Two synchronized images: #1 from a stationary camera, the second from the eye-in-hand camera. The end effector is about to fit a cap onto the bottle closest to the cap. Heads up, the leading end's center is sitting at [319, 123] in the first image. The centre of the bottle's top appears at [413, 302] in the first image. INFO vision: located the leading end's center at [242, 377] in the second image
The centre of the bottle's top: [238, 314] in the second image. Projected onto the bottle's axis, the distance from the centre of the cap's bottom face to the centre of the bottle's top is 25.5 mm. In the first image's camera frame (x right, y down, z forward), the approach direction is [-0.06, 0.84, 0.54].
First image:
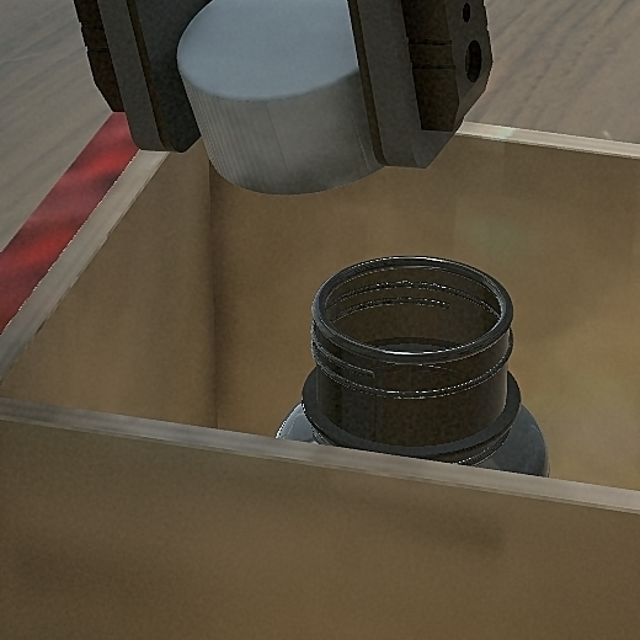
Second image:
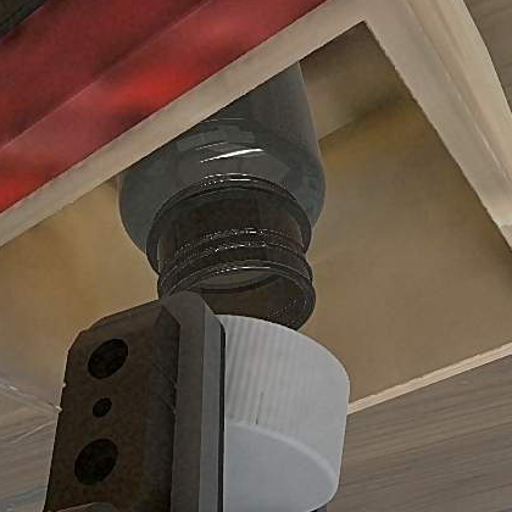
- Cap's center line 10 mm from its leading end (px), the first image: [303, 72]
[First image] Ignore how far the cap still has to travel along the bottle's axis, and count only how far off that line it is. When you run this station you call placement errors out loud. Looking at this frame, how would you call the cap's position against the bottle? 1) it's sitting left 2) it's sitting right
1
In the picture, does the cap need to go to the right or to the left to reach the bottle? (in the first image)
It needs to go to the right.
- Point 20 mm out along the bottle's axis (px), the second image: [251, 399]
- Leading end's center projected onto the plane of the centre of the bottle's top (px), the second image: [225, 257]
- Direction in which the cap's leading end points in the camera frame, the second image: [0.18, -0.86, 0.48]
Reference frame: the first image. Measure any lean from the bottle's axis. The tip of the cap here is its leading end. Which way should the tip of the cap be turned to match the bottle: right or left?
Left
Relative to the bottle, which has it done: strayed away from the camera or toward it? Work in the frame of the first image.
away
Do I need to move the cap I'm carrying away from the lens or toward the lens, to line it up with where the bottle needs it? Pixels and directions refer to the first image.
I need to move it toward the lens.
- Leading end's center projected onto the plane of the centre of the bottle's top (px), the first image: [320, 261]
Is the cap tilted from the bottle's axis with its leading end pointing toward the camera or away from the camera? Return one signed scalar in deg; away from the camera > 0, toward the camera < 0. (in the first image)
9.4
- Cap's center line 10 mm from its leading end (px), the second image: [232, 428]
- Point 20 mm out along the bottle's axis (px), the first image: [415, 193]
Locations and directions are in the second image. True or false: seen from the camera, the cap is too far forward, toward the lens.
True
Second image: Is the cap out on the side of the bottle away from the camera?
No
